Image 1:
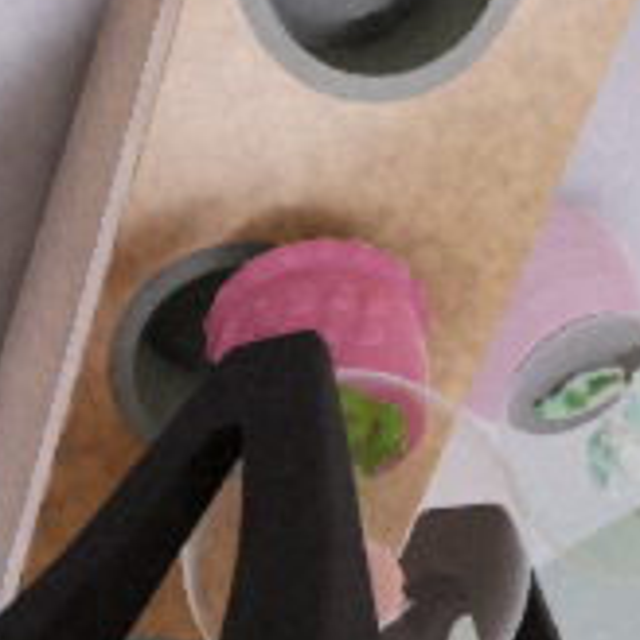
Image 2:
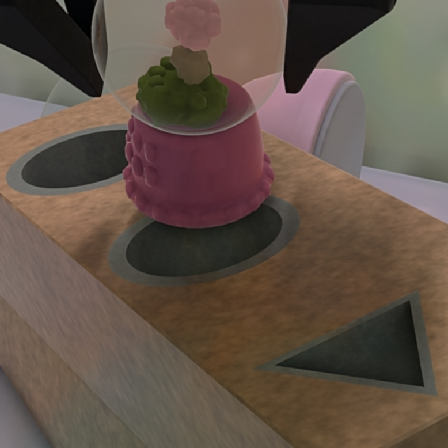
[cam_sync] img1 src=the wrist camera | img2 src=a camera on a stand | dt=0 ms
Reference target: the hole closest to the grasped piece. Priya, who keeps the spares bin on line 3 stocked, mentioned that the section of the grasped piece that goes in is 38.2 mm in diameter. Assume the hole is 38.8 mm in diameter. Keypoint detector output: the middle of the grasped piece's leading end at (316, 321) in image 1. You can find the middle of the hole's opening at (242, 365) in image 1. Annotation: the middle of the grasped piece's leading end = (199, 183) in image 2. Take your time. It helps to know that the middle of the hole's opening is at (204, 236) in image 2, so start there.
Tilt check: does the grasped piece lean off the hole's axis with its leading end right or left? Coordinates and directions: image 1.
Right
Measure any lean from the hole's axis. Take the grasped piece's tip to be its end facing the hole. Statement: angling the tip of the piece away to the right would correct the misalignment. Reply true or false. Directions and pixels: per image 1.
false
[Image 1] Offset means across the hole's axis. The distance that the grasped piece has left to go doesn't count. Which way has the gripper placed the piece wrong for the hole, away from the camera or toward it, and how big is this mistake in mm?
Toward the camera, 7.5 mm.
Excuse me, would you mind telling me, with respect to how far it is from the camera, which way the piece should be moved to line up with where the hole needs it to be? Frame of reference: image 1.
Farther from the camera
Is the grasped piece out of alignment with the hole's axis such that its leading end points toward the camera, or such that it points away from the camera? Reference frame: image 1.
Toward
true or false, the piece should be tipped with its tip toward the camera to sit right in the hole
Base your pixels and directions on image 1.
false
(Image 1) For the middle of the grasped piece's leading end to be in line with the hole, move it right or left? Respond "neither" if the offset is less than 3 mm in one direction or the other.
Left
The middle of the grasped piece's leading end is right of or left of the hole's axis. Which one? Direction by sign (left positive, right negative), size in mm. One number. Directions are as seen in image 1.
-14.6
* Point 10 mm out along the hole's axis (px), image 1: (249, 393)
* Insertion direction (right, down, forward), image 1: [-0.15, -0.35, 0.92]
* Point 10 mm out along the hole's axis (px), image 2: (194, 200)
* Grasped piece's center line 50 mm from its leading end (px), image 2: (189, 10)
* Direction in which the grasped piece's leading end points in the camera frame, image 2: [-0.04, 0.74, 0.68]
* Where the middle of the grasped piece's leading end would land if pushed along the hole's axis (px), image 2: (205, 208)
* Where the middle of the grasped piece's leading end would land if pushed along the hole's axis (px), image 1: (308, 304)
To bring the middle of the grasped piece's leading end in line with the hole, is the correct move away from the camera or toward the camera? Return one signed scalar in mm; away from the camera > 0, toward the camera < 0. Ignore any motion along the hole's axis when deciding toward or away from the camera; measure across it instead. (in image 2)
-16.3
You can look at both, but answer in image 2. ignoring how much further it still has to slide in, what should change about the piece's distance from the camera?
make it closer
